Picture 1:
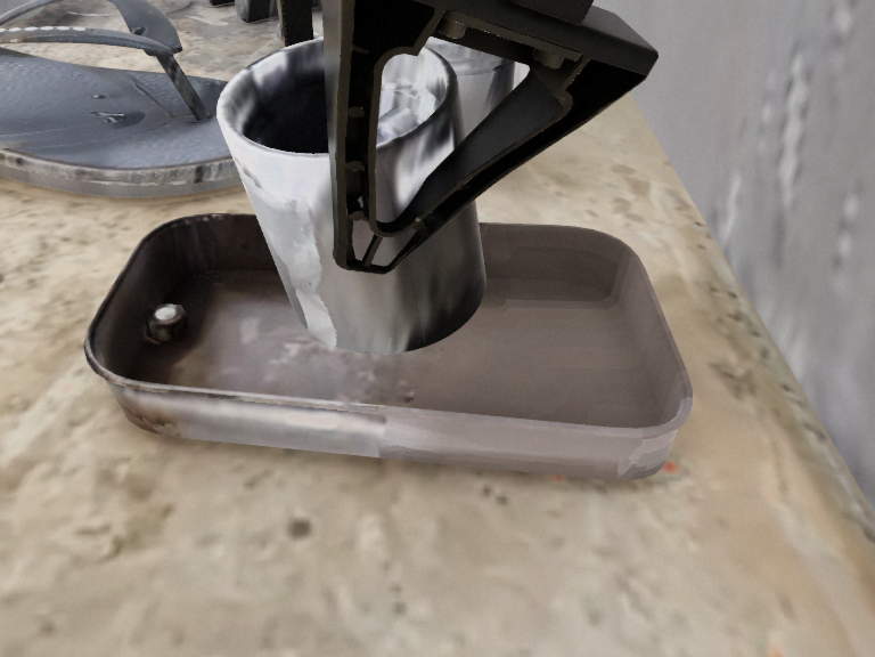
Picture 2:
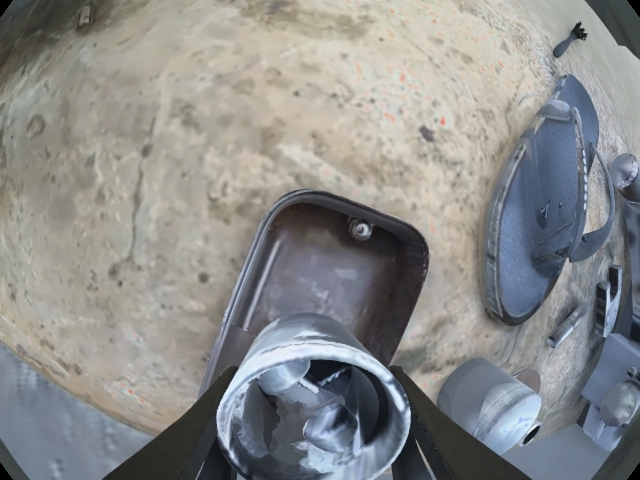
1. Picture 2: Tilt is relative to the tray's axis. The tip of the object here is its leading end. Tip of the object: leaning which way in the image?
Right
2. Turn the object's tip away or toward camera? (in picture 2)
toward
